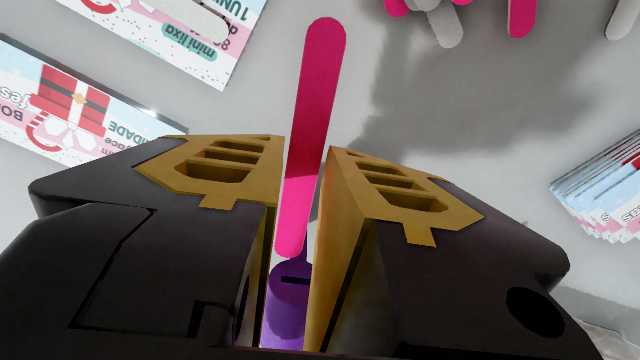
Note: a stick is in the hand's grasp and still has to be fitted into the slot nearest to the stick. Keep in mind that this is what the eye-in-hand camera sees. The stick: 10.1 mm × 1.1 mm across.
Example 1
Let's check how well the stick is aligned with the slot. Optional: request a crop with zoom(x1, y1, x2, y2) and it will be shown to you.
zoom(230, 170, 380, 320)
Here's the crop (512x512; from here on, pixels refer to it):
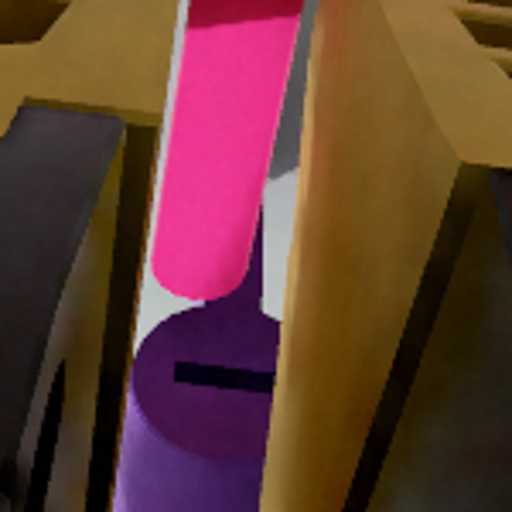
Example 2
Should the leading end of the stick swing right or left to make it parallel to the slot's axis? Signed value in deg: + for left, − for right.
0
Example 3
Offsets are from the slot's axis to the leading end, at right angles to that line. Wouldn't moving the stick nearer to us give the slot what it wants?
Yes
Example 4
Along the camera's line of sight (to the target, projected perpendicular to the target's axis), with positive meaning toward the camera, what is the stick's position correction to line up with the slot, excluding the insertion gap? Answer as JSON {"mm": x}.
{"mm": 4.0}
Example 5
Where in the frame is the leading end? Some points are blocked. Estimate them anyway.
(192, 296)
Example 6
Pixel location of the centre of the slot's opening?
(228, 378)
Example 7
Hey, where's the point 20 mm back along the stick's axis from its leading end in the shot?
(219, 151)
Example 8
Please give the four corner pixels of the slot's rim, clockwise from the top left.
(175, 360), (283, 374), (282, 395), (172, 381)
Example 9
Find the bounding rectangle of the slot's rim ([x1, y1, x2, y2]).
[172, 360, 283, 395]
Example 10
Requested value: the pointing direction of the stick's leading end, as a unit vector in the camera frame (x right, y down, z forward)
[-0.18, 0.82, 0.54]
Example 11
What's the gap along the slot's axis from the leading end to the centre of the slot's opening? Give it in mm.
6.9 mm
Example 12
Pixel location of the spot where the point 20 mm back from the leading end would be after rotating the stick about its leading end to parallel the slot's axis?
(219, 156)
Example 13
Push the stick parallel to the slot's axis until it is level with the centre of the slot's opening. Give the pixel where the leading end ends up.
(184, 338)
